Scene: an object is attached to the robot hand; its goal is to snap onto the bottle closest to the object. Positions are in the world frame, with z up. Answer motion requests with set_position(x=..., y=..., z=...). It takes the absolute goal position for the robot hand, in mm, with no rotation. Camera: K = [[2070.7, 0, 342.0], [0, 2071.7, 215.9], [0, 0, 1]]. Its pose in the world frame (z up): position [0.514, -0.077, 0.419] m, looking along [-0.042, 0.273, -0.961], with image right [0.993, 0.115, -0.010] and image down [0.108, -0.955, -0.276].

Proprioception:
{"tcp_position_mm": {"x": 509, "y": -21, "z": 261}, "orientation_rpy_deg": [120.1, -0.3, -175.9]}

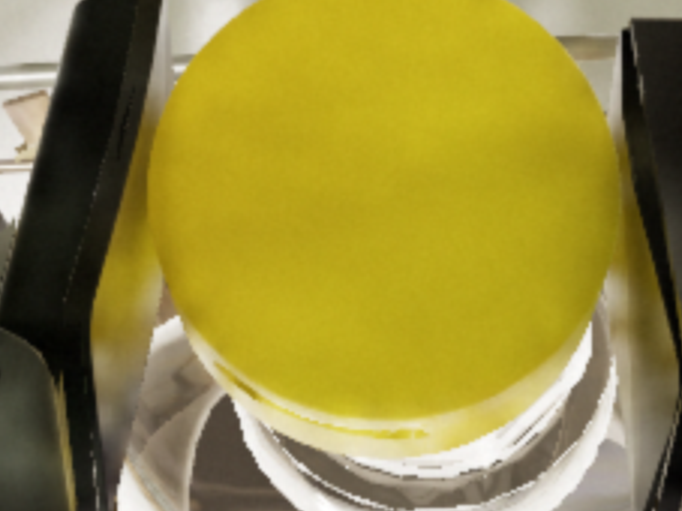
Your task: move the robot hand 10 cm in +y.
set_position(x=509, y=79, z=261)
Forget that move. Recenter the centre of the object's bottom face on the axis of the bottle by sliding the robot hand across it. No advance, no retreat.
set_position(x=513, y=-21, z=261)
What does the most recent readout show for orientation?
[120.1, -0.3, -175.9]
